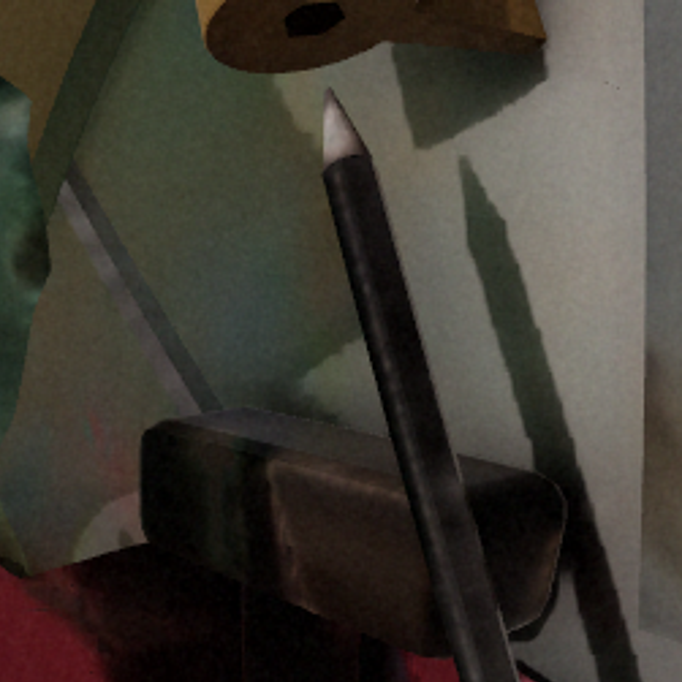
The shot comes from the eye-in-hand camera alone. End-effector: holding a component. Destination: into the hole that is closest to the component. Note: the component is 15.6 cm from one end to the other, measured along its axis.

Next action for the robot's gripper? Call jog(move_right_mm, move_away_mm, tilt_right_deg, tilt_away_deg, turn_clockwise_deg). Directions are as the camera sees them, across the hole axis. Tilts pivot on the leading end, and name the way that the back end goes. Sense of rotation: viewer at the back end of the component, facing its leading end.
jog(0.0, -9.4, -1, 4, 0)
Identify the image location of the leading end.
x=328, y=89
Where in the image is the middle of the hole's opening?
x=311, y=20
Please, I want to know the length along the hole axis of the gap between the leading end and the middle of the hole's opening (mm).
5.9
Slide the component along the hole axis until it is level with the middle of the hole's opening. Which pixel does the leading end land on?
x=319, y=54
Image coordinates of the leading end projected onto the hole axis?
x=320, y=57
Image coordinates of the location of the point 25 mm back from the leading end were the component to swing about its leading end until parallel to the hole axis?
x=369, y=257
